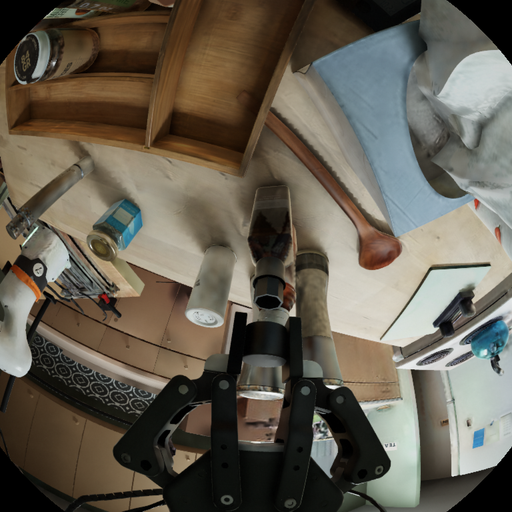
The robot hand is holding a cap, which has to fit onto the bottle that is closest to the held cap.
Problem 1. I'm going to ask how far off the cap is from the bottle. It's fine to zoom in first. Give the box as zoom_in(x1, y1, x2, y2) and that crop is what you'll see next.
zoom_in(180, 240, 330, 390)
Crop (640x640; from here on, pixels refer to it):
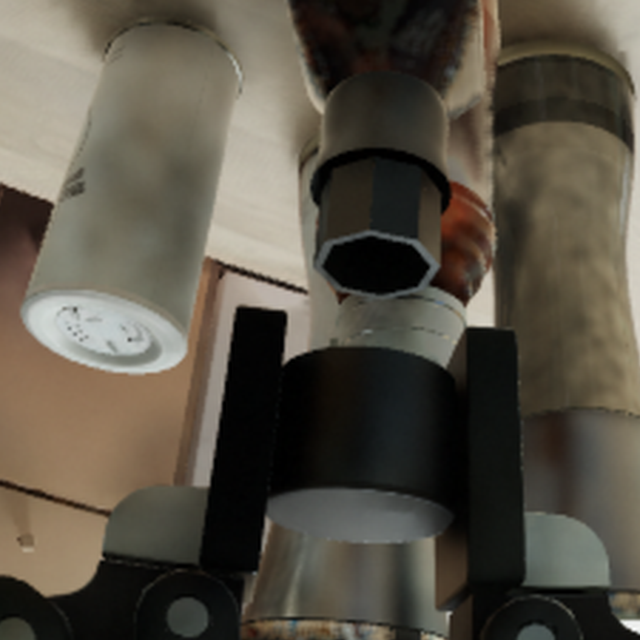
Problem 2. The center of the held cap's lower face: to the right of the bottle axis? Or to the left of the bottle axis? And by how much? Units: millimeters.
0.0 mm
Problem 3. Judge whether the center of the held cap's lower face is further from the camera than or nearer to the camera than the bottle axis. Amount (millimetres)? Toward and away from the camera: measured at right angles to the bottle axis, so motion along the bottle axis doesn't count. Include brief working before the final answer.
Leading end at x=366, y=386, bottle at x=375, y=267
Gap along the axis ≈ 28.5 mm
Pushed straight on, it lands at x=378, y=226
Its miss has a component of 40.4 px nearer to the camera
Scale that way ≈ 3.36 px/mm
Offset = 40.4 / 3.36 = 12.0 mm
Answer: 12.0 mm nearer
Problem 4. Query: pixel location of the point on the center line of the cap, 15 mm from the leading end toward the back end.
x=359, y=483
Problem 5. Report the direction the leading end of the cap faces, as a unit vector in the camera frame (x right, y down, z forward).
[0.09, -0.72, 0.69]
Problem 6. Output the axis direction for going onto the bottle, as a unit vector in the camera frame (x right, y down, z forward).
[0.09, -0.71, 0.70]
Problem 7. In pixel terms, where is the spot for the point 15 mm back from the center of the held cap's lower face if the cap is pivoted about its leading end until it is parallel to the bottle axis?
x=359, y=482
